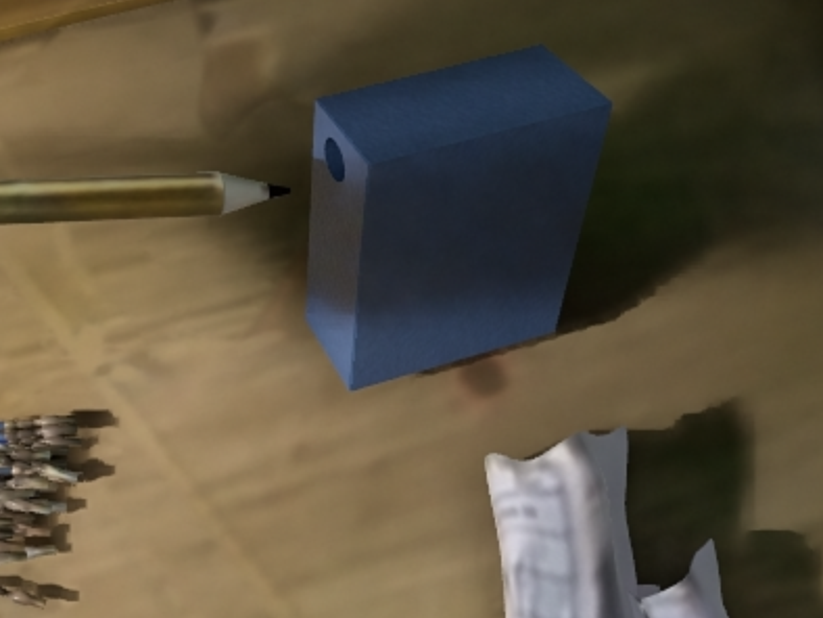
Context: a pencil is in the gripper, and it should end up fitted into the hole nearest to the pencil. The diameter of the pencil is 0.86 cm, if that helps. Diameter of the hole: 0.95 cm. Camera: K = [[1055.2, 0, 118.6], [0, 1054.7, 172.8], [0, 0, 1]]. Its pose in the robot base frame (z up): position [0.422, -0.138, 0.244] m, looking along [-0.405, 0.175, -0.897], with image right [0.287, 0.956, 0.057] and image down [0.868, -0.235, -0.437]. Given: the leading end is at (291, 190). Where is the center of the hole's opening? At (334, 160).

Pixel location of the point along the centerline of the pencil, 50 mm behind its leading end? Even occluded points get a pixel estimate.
(37, 200)
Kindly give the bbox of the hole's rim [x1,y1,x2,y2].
[324, 137, 344, 182]
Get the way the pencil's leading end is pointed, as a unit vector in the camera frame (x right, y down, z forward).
[0.99, -0.04, 0.11]
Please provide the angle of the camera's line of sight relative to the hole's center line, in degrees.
68.6°
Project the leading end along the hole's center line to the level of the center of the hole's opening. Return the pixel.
(347, 176)
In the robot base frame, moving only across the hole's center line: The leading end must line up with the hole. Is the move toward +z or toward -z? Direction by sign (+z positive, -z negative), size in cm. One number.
-0.27
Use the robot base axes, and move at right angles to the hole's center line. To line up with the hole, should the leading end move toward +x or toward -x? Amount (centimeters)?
-x, 0.52 cm
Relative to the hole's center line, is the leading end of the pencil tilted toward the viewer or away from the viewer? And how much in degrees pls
toward, 3.0°
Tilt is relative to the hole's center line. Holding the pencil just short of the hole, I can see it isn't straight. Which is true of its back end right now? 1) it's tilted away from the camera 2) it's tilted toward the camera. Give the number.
1
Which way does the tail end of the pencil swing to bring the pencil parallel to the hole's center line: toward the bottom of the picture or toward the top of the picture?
down
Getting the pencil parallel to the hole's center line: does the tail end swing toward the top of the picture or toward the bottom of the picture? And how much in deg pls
down, 11.7°
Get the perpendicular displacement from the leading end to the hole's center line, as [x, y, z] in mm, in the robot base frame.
[-5.2, 0.0, -2.7]
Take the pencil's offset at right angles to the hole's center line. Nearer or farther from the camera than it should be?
nearer
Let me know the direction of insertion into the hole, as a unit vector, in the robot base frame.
[0.00, 1.00, 0.00]
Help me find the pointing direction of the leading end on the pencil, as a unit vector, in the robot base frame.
[0.21, 0.98, -0.03]
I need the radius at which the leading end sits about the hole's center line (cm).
0.58 cm
